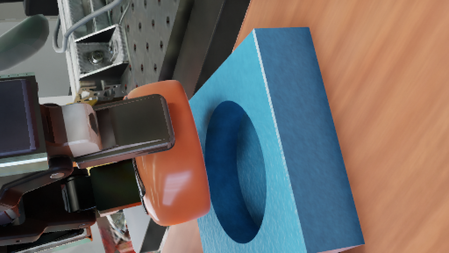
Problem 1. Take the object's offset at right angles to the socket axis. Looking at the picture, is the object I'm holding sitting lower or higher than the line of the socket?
higher

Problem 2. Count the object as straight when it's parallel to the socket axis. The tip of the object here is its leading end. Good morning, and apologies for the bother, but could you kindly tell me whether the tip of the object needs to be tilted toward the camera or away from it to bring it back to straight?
Away

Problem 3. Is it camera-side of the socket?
No.

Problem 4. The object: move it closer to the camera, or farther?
Closer

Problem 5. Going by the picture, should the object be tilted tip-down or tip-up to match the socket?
tip-down
